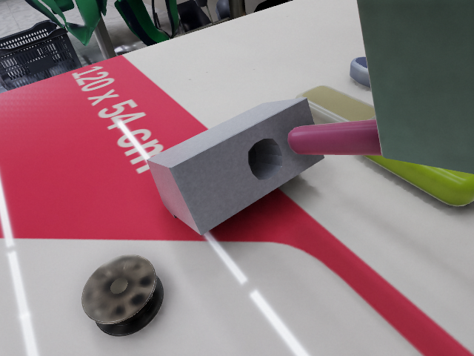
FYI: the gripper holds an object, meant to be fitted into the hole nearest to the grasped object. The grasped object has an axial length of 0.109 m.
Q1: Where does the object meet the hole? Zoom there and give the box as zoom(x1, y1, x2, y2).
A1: zoom(220, 40, 390, 210)
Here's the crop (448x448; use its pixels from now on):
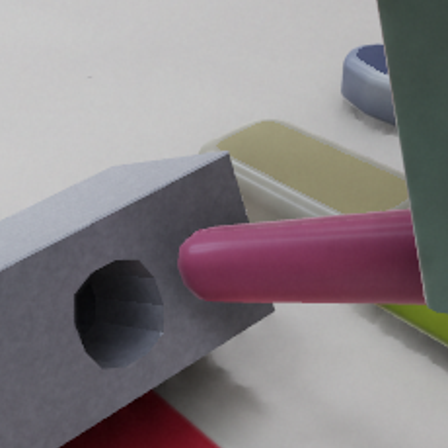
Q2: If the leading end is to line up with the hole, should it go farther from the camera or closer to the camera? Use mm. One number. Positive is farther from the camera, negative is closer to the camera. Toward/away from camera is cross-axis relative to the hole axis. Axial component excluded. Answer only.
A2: -7.4
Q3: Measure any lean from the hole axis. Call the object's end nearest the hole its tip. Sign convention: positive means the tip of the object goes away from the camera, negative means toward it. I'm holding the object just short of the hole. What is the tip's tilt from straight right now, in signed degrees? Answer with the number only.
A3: -4
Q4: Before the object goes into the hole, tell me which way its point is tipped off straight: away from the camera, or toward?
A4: Toward
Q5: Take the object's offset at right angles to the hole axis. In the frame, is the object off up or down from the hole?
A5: up
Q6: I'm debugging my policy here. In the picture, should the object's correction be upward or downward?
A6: Downward
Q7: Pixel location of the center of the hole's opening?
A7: (120, 314)
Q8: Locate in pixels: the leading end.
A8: (189, 265)
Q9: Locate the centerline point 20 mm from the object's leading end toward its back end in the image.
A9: (299, 260)
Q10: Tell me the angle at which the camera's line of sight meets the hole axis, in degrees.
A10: 34
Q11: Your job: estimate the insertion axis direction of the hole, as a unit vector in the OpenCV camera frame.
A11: [-0.48, -0.13, 0.87]
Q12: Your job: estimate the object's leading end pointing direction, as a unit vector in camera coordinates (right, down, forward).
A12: [-0.54, -0.07, 0.84]
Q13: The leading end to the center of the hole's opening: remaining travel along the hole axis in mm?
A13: 5.7 mm
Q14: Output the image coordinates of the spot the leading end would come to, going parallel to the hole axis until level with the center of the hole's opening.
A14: (166, 264)
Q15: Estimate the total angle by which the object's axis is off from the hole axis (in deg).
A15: 5
